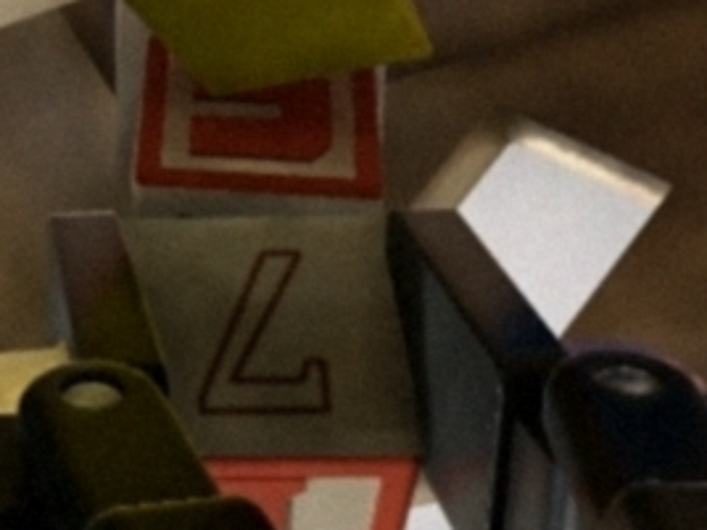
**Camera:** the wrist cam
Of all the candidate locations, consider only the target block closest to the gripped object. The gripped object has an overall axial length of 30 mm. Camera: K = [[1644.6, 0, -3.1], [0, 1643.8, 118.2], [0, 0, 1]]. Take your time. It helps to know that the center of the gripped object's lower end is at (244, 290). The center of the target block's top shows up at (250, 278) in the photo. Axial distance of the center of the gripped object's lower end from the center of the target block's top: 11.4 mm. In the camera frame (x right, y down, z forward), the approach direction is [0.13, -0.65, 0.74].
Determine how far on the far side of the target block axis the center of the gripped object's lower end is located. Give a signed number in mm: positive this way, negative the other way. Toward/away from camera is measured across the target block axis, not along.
-10
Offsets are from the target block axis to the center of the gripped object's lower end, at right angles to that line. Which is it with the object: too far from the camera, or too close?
Too close to the camera, 10 mm.
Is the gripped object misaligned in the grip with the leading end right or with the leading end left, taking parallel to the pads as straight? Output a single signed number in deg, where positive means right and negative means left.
4.4
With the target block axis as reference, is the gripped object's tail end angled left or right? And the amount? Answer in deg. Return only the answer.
right, 4.8°
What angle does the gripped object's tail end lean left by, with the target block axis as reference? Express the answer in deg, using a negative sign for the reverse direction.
-4.8
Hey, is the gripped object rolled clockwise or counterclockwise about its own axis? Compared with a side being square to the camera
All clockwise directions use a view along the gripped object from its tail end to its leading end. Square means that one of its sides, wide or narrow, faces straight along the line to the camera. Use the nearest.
clockwise
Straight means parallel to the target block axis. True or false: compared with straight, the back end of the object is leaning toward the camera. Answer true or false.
false
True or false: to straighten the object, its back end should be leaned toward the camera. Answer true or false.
true
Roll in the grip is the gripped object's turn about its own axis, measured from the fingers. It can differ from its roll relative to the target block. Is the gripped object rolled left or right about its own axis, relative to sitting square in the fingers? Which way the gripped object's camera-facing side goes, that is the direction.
left
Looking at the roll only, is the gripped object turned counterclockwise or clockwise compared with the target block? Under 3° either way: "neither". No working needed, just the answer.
neither
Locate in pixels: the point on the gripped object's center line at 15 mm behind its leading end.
(252, 403)
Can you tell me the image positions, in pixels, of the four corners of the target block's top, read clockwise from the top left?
(130, 182), (386, 197), (360, 366), (129, 349)
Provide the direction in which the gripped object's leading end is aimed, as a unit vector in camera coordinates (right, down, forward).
[0.04, -0.76, 0.65]
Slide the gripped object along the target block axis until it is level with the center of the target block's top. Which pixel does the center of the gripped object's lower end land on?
(246, 221)
